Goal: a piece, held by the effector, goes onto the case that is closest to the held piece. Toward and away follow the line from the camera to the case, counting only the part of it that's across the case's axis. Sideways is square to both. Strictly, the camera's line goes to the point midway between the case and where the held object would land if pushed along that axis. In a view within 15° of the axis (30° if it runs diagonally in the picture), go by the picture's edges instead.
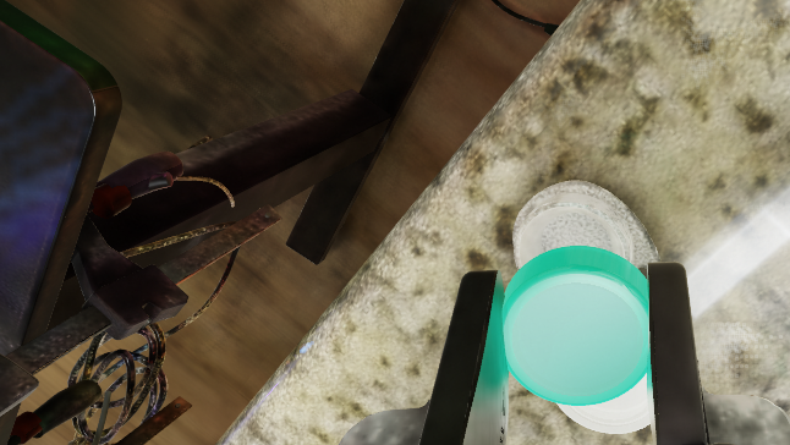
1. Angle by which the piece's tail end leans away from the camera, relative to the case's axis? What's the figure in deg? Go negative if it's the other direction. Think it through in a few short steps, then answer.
Leading end at (579, 316)
10 mm back along its center line: (577, 345)
If it were straight, that would be at (568, 345)
The difference has a component of 3.1 px toward the camera
At about 4.54 px/mm, that's 3.1 / 4.54 = 0.7 mm
Its tail end leans asin(0.7 / 10) = 4° that way, so its leading end points away from the camera
Answer: -4
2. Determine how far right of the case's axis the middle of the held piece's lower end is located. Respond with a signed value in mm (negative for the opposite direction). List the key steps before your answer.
Leading end at (579, 316), case at (571, 256)
Gap along the axis ≈ 22.4 mm
Pushed straight on, it lands at (599, 263)
Its miss has a component of 28.3 px right
Scale that way ≈ 4.3 px/mm
Offset = 28.3 / 4.3 = 6.6 mm
Answer: 6.6
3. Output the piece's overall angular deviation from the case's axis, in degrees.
9°
